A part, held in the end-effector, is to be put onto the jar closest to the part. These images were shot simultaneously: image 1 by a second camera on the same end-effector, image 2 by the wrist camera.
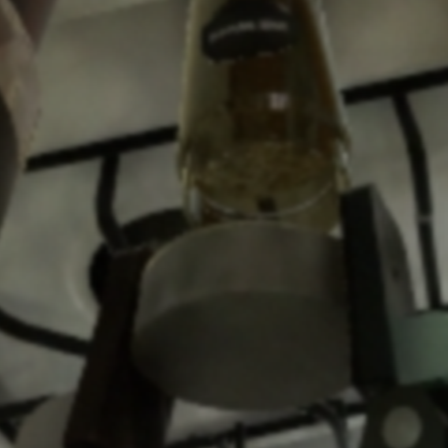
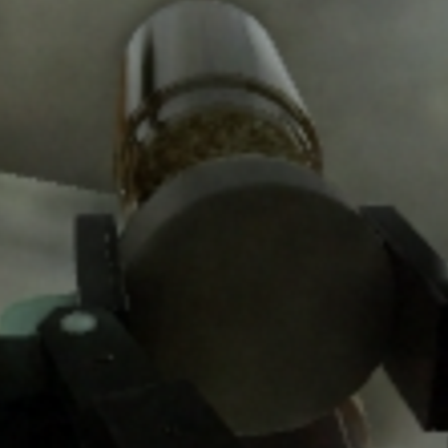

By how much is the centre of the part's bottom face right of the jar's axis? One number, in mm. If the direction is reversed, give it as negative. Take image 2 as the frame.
0.9
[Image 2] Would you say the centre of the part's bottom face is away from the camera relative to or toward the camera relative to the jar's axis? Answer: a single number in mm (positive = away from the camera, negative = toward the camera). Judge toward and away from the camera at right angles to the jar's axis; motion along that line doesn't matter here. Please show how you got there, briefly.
Image 2: leading end at x=240, y=277, jar at x=220, y=197
Image 1: leading end at x=258, y=288, jar at x=268, y=200
Let g be the gap along the axis, d the offset away from image 2's camera, and s the offset to the right in image 2
s ≈ 0.9 mm
In image 2 it looks 14.2 mm out along the axis: 0.42 g + 0.91 d - 0.01 s = 14.2
In image 1 it looks 16.3 mm out along the axis: 0.74 g - 0.57 d + 0.36 s = 16.3
Solving: g = 24.8 mm, d = 4.2 mm
So: 4.2
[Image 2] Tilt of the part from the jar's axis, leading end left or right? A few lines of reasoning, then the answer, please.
Leading end at x=240, y=277
10 mm back along its center line: x=253, y=305
If it were straight, that would be at x=246, y=308
The difference has a component of 7.3 px right
At about 6.28 px/mm, that's 7.3 / 6.28 = 1.2 mm
Its rear end leans asin(1.2 / 10) = 7° that way, so its leading end points left
So: left
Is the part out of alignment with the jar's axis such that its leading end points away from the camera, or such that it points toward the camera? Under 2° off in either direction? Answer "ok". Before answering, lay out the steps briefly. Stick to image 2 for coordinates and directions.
If it were straight, the part would be seen about 30° from end-on
It's seen about 29° from end-on
Its rear end leans 30 - 29 = 1° toward the camera, so its leading end points away from the camera
So: ok
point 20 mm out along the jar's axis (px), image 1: x=273, y=275
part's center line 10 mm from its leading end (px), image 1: x=256, y=339
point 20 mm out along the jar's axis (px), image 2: x=229, y=244
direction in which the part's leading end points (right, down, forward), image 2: [0.01, -0.28, 0.96]
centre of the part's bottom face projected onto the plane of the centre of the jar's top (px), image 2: x=229, y=215
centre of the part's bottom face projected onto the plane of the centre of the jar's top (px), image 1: x=254, y=192
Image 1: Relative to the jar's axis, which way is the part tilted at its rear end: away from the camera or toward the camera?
away
